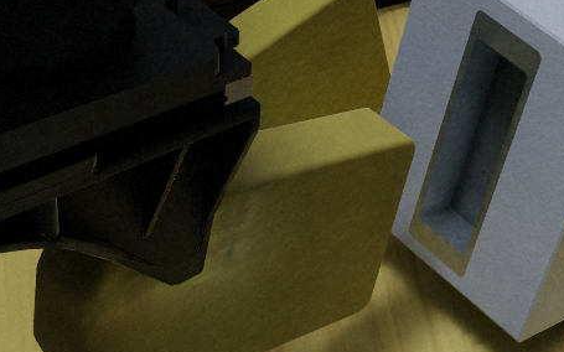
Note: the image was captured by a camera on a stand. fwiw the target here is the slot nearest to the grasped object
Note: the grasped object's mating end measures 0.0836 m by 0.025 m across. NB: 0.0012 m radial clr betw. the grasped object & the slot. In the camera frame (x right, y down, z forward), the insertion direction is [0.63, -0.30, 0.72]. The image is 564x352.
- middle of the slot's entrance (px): (469, 150)
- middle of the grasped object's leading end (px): (372, 210)
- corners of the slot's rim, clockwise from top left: (476, 36), (528, 74), (464, 256), (418, 217)
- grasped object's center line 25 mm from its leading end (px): (325, 226)
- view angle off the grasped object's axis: 48°
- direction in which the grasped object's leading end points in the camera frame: [0.59, -0.30, 0.75]
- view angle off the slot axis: 45°
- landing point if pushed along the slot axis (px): (424, 192)
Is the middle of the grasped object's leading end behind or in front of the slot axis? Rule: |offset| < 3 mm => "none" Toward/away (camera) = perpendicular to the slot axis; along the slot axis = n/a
behind
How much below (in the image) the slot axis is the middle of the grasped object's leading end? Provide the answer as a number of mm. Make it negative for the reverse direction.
10.2
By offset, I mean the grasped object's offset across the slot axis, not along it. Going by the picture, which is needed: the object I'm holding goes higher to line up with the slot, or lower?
higher
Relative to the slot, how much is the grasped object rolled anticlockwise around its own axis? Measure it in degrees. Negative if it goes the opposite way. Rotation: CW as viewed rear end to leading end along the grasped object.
1
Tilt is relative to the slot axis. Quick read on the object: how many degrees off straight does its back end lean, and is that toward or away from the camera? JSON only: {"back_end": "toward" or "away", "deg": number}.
{"back_end": "toward", "deg": 3}
